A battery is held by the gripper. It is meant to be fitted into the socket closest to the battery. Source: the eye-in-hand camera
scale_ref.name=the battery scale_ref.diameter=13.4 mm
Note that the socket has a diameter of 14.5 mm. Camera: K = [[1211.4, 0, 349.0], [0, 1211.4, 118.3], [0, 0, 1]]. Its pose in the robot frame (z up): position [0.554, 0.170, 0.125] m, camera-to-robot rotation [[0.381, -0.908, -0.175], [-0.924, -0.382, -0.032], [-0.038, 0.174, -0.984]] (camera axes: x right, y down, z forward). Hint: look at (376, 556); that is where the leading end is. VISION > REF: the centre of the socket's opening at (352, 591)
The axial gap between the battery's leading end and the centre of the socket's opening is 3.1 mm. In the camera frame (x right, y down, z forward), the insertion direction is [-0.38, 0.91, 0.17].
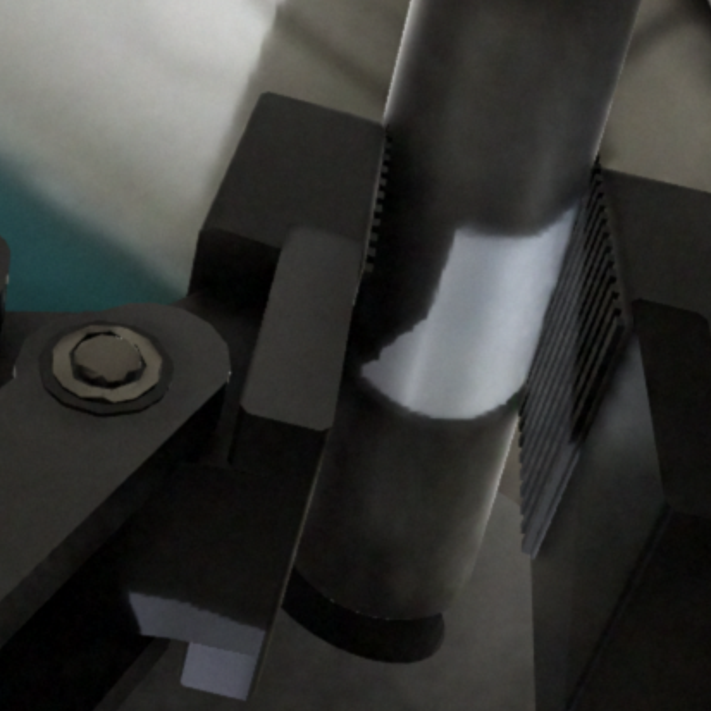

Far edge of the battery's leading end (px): (397, 505)
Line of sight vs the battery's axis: 53°
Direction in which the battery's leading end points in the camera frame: [-0.21, 0.93, 0.30]
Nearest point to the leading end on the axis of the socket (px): (368, 554)
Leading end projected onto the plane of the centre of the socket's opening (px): (359, 593)

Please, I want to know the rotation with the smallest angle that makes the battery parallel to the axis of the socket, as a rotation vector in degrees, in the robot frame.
[0, 8, -10]

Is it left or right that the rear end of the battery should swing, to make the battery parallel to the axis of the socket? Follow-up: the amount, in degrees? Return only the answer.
8° right

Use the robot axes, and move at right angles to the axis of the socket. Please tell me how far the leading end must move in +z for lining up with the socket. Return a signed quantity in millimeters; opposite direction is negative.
0

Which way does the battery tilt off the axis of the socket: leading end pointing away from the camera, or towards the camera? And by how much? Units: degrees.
9° away

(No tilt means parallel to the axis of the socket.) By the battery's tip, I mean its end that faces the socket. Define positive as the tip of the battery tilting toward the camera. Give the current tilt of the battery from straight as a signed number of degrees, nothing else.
-9

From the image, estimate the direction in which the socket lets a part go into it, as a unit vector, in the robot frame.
[-1.00, 0.00, 0.00]
